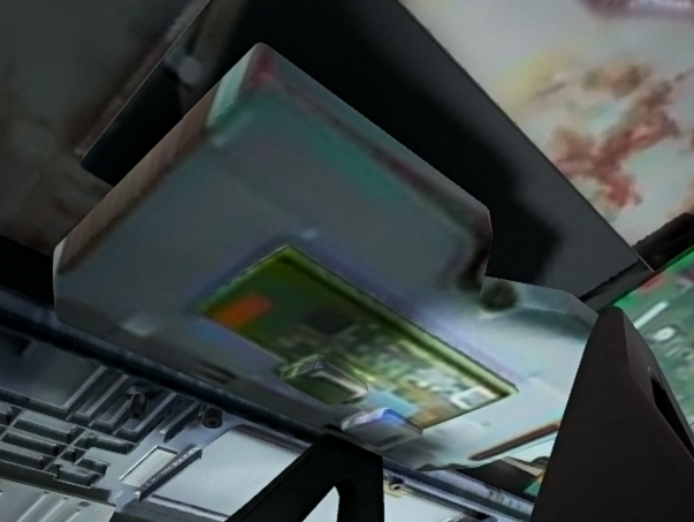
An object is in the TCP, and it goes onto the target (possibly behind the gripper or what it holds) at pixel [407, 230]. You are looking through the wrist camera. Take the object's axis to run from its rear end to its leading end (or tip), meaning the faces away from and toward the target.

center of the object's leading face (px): (394, 332)
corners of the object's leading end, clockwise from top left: (279, 17), (673, 372), (441, 464), (23, 279)
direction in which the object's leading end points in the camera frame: [-0.05, -0.82, 0.57]

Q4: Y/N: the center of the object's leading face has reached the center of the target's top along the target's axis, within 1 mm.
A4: no
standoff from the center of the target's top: 30.7 mm
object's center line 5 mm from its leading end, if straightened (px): (396, 351)
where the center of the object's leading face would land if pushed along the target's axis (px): (382, 232)

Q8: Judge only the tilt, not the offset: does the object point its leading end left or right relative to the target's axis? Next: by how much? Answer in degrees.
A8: right, 3°

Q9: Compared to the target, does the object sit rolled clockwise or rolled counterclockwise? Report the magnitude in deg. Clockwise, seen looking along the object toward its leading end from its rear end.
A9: clockwise, 1°

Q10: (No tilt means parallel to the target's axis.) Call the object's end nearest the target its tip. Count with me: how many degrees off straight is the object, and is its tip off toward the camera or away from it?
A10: 6 degrees, toward the camera.

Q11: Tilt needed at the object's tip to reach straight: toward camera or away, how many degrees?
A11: Away, 6°

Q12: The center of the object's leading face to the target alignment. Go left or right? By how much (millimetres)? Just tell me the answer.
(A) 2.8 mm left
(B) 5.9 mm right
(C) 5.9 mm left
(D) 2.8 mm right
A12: B

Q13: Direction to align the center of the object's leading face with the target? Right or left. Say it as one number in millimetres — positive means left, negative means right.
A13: -5.9
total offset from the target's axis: 5.9 mm
